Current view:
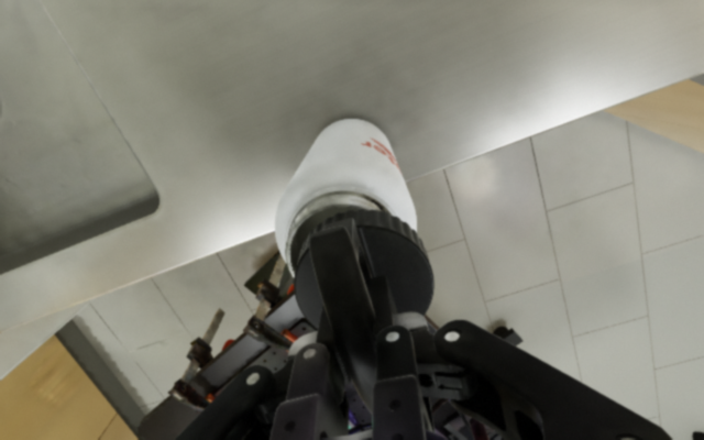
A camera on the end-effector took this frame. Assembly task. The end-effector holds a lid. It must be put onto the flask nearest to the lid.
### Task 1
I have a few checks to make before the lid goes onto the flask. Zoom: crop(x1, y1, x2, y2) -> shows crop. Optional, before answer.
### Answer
crop(200, 110, 520, 430)
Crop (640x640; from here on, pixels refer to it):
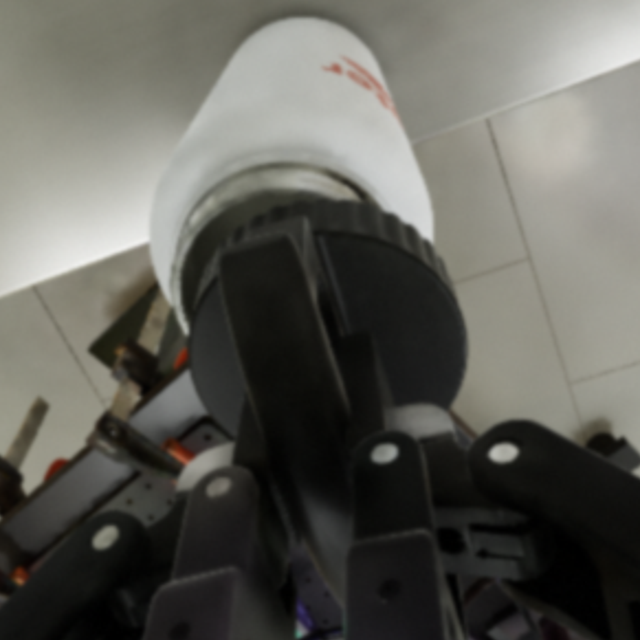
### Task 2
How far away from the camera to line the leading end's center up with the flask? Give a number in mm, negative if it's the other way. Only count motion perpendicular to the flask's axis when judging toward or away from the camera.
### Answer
-4.7
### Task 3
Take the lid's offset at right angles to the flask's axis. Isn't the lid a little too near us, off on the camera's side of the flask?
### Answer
No
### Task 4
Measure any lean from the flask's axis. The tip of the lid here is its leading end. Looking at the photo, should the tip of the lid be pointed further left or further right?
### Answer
It should be pointed further left.
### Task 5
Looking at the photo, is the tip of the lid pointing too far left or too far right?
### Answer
It's pointing too far right.
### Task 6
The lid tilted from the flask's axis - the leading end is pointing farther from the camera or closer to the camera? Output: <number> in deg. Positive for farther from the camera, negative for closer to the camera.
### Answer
0
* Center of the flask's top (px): (285, 294)
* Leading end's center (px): (326, 315)
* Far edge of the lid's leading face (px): (321, 420)
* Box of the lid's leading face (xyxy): [198, 196, 454, 419]
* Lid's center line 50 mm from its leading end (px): (321, 436)
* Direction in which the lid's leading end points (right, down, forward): [0.05, -0.38, 0.92]
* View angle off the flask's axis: 28°
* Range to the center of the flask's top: 19.8 cm
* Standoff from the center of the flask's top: 2.0 mm
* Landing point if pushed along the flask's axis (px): (326, 311)
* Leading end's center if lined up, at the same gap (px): (285, 298)
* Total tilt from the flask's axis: 2°
